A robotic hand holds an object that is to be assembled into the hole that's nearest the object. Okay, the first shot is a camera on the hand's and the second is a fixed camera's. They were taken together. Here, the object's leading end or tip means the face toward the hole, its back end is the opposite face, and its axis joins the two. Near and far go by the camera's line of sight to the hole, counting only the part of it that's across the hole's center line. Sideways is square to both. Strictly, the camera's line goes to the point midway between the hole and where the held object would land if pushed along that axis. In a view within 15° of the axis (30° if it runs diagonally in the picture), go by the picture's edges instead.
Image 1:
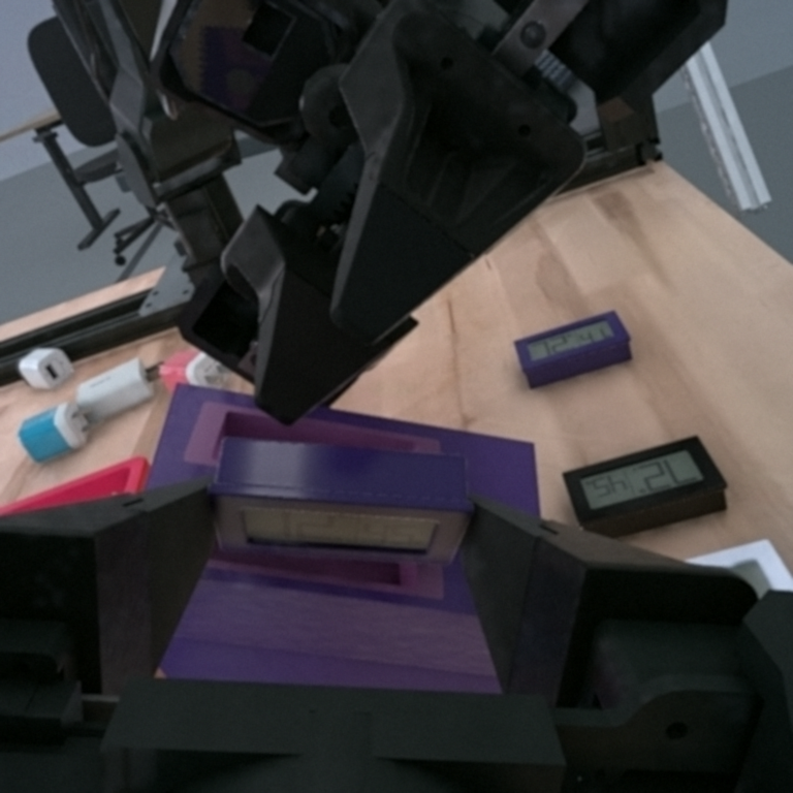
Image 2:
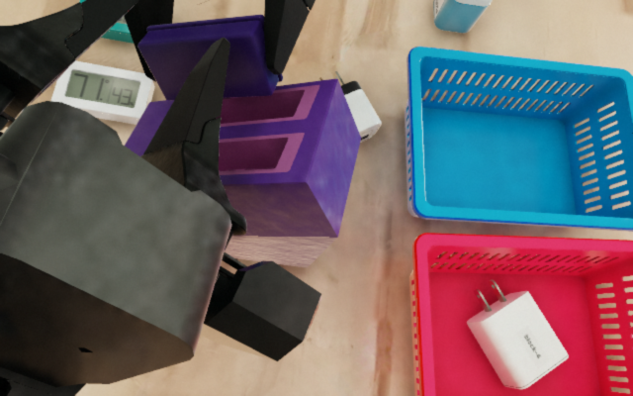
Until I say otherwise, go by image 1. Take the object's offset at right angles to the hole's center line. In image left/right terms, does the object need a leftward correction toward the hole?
Yes
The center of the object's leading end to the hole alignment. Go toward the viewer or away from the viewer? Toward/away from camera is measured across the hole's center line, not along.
Away
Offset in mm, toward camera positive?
0.7 mm
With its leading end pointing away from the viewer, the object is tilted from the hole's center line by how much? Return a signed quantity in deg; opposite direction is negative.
7
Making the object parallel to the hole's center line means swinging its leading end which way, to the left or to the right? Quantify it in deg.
Left, 5°
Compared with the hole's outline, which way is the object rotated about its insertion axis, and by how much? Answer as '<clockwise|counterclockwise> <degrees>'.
counterclockwise 2
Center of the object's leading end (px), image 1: (338, 531)
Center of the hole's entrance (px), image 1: (308, 542)
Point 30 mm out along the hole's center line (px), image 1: (324, 482)
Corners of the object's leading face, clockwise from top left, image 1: (229, 497), (448, 512), (448, 566), (220, 551)
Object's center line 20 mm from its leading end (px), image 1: (341, 497)
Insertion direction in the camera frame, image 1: [-0.21, 0.62, 0.76]
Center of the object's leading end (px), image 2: (223, 91)
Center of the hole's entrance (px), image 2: (244, 108)
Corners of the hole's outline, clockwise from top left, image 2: (200, 102), (305, 89), (295, 116), (187, 126)
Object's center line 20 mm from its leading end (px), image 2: (207, 54)
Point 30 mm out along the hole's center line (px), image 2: (214, 59)
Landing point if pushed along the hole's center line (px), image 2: (234, 107)
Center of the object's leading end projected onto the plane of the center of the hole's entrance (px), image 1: (332, 551)
